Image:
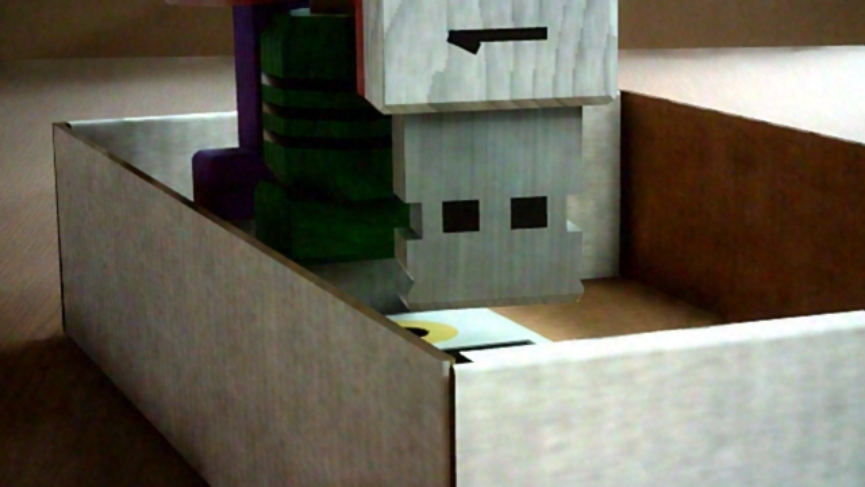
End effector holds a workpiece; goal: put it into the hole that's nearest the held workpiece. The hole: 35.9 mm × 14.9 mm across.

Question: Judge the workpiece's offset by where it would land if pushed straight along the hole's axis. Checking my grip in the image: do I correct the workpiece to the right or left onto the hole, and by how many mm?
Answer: Left, 7.7 mm

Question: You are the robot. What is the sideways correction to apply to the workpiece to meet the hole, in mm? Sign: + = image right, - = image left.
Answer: -7.7 mm

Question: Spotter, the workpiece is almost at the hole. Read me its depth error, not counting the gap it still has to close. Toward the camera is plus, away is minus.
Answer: +2.2 mm
